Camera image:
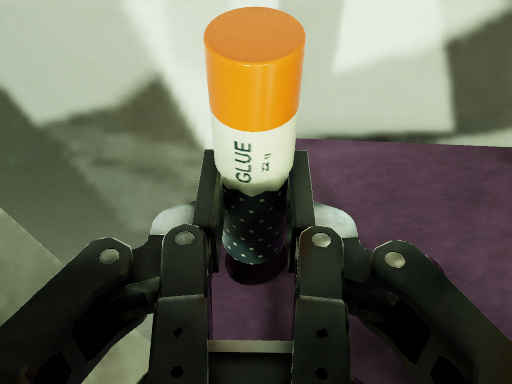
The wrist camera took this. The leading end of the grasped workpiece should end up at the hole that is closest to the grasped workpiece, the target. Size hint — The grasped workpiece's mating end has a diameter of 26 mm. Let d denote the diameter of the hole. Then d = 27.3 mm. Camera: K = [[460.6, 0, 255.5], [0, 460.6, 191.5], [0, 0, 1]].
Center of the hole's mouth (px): [256, 256]
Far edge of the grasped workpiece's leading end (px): [244, 212]
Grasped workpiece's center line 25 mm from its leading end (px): [253, 200]
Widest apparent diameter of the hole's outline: 67 px
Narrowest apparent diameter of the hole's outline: 52 px
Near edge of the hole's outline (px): [267, 282]
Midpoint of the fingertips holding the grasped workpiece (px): [254, 168]
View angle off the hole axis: 39.5 degrees
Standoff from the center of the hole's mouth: 5 mm
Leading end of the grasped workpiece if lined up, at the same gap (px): [253, 249]
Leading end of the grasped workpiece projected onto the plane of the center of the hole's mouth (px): [256, 244]

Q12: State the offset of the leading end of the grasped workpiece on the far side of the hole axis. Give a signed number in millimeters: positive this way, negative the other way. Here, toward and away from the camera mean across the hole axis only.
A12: 6

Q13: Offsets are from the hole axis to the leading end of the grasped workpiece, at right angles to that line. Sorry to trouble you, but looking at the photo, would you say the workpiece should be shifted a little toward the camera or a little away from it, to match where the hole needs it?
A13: toward

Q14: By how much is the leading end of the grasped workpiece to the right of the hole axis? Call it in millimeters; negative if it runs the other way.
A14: 2

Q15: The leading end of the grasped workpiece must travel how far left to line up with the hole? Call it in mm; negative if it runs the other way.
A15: 2

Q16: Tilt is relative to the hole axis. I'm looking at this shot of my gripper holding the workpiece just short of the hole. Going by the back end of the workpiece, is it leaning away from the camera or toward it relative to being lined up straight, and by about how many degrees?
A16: Toward the camera, 10.9°
